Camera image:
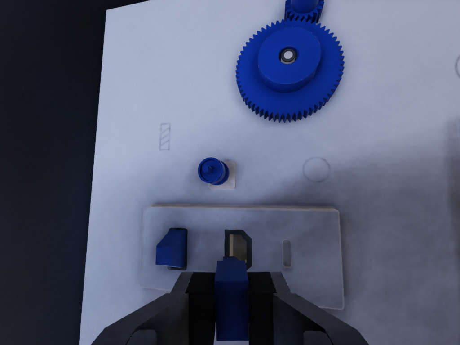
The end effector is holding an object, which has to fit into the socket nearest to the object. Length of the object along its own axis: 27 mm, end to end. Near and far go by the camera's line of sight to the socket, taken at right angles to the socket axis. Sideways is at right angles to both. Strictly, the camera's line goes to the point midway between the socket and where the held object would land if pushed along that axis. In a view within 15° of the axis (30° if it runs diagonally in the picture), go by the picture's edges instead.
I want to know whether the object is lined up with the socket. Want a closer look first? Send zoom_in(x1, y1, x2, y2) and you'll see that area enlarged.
zoom_in(180, 210, 300, 330)
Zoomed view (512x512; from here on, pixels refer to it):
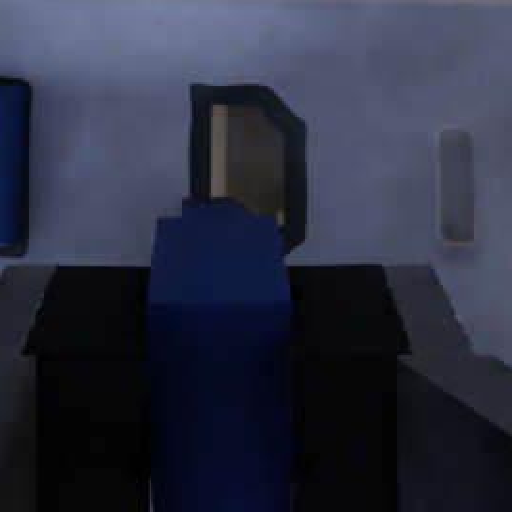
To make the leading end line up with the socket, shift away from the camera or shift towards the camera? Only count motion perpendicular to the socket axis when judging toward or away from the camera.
towards
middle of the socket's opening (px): (246, 176)
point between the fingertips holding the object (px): (219, 328)
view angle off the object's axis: 26°
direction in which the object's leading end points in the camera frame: [0.01, 0.01, 1.00]
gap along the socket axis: 16.0 mm
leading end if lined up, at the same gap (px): (223, 215)
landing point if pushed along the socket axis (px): (243, 222)
